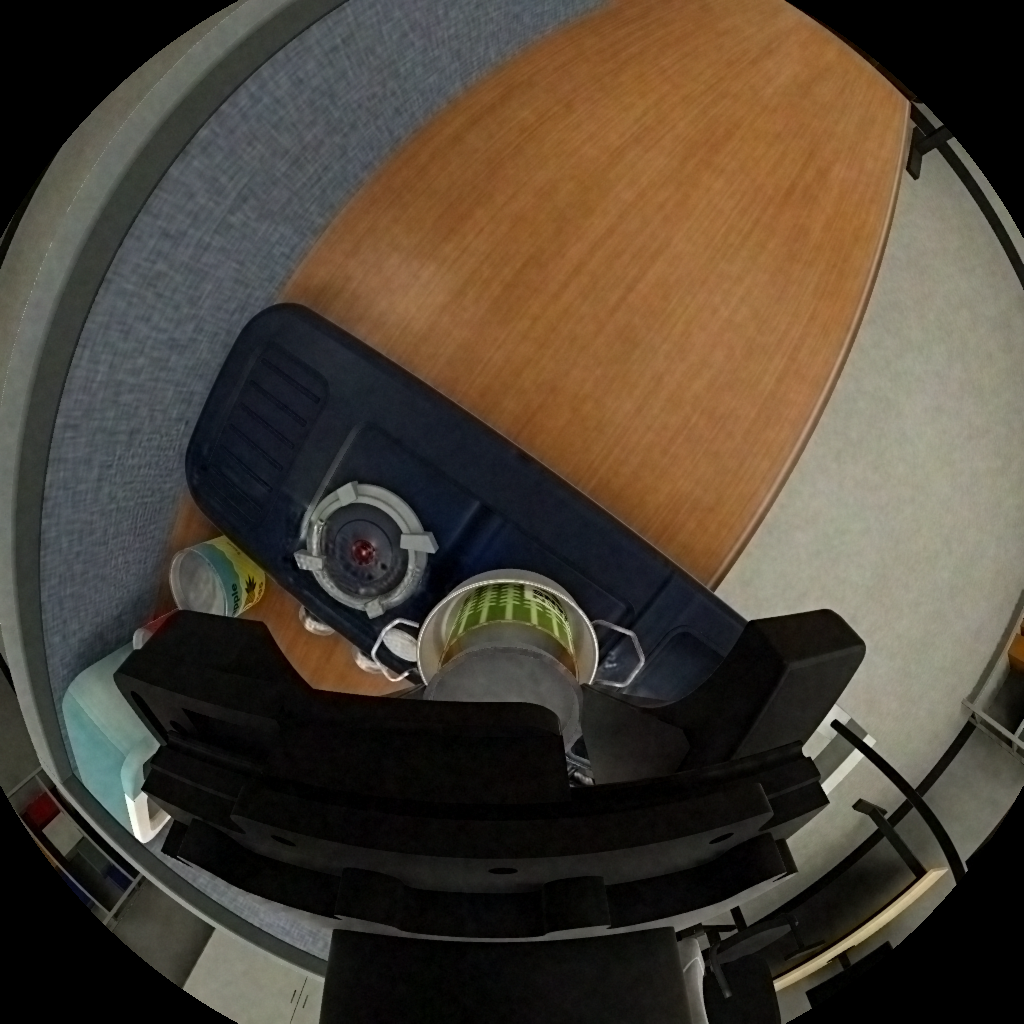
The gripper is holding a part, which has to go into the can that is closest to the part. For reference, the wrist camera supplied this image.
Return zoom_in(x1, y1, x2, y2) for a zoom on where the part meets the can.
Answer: zoom_in(460, 590, 690, 820)
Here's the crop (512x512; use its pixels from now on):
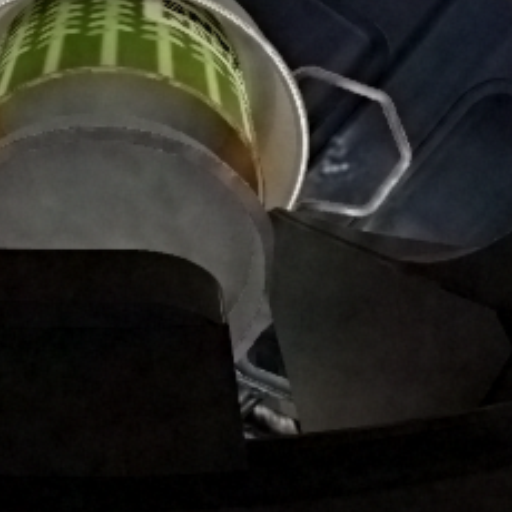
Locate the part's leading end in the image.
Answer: [96, 253]
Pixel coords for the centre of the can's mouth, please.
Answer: [106, 206]
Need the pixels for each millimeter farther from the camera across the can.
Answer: 4.1
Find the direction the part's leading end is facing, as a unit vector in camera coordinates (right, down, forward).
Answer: [-0.03, -0.11, 0.99]
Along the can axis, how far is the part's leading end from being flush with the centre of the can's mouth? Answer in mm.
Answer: 15.8 mm
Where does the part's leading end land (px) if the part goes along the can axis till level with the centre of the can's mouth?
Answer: [100, 206]
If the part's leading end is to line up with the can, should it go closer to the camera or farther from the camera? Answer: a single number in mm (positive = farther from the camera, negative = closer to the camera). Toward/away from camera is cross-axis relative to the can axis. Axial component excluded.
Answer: -0.2
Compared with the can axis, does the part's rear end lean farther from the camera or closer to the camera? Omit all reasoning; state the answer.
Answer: Closer
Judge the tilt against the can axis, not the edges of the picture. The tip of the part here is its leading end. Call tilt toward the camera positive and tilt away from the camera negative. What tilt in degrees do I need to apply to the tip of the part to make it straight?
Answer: +3.5°
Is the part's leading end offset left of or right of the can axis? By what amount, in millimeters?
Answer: Left, 1.2 mm
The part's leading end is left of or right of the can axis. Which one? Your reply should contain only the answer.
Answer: Left
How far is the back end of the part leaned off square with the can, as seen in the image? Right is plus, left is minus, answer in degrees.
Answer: 2.9°
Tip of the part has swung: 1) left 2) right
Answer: 1
